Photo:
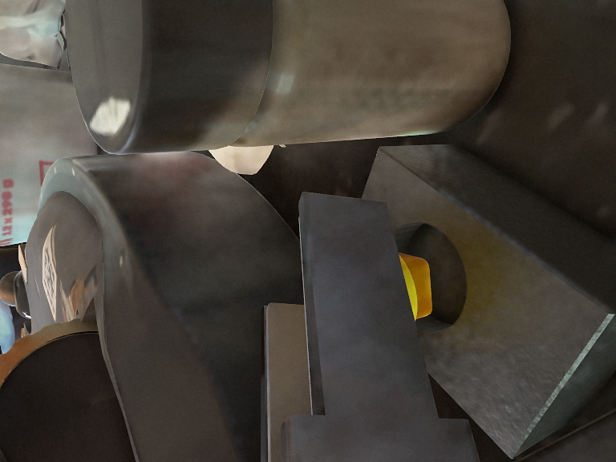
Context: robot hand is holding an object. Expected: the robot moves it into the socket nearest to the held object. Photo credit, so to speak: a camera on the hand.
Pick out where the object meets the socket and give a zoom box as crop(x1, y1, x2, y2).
crop(310, 150, 530, 370)
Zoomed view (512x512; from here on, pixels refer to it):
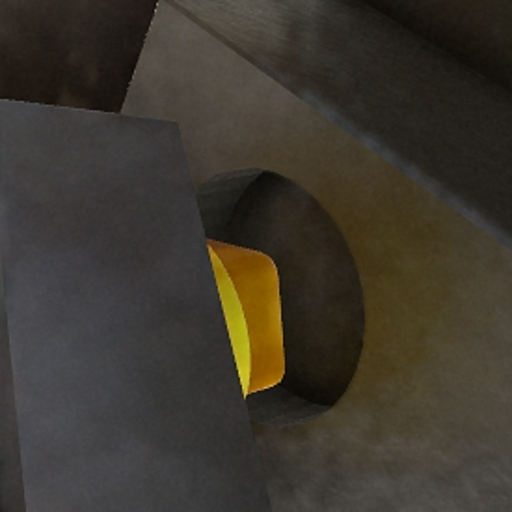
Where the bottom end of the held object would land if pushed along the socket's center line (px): [255, 304]
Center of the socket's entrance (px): [256, 297]
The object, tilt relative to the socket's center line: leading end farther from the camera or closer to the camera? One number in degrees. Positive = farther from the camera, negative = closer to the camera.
-11
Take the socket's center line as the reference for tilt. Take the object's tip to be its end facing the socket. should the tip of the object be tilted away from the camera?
yes
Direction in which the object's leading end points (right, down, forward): [0.88, -0.18, 0.43]
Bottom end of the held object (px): [240, 308]
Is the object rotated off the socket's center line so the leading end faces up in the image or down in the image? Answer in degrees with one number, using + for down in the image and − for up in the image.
-1
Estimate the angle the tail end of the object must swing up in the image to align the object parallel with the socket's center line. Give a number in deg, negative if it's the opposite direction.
1
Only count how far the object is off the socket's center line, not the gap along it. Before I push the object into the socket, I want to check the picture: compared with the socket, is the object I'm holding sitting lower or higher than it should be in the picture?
lower
